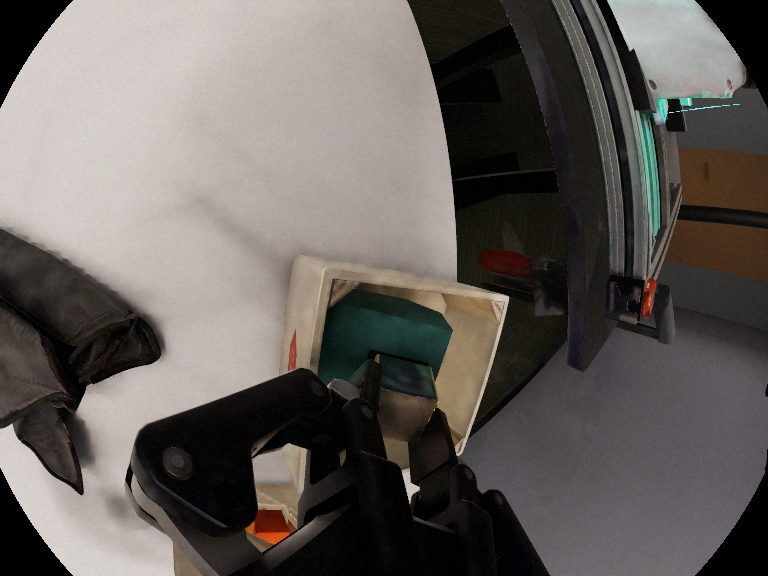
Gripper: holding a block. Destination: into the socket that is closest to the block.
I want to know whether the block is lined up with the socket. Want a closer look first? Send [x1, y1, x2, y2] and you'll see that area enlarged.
[330, 310, 480, 460]
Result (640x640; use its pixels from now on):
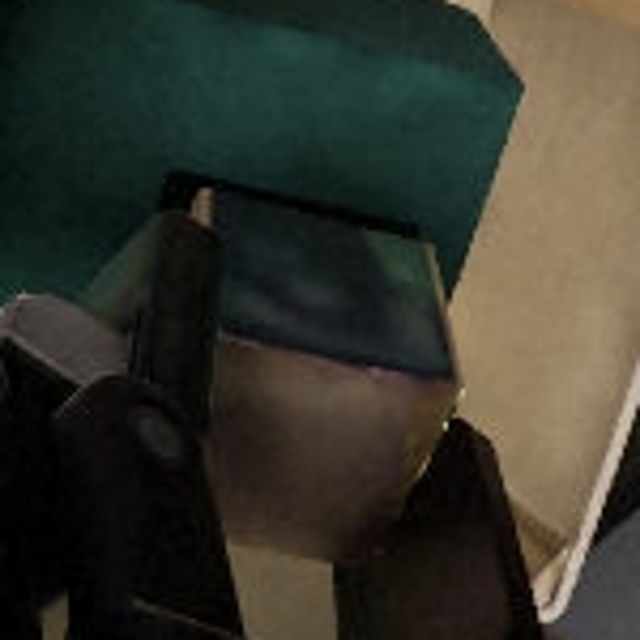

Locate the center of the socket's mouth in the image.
(263, 309)

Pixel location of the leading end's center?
(281, 309)

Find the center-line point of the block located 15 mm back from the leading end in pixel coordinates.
(284, 386)

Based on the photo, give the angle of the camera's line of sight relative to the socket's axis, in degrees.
29

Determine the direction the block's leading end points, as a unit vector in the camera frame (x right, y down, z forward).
[0.01, -0.30, 0.95]

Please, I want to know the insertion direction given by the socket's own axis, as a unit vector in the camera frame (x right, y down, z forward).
[0.01, -0.18, 0.98]

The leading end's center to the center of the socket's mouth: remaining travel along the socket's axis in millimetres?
4.2 mm

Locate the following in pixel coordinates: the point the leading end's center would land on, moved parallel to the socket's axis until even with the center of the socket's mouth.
(280, 293)

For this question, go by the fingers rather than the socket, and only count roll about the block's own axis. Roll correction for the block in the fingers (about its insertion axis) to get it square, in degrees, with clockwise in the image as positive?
25°

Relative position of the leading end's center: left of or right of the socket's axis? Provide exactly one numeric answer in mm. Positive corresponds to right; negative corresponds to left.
2.3

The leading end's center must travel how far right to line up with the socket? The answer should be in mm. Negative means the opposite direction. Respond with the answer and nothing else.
-2.3

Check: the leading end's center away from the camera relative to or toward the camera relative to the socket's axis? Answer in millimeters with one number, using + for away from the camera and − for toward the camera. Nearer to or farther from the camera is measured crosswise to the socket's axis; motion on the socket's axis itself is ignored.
-2.2

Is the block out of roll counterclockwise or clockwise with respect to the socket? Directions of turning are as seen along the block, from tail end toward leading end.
Clockwise

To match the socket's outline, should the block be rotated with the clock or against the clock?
against

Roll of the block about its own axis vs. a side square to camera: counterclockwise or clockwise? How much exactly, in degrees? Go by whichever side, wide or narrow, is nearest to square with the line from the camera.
20 deg clockwise

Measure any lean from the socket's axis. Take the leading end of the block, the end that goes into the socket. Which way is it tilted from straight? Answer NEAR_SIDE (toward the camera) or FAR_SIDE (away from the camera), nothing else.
NEAR_SIDE
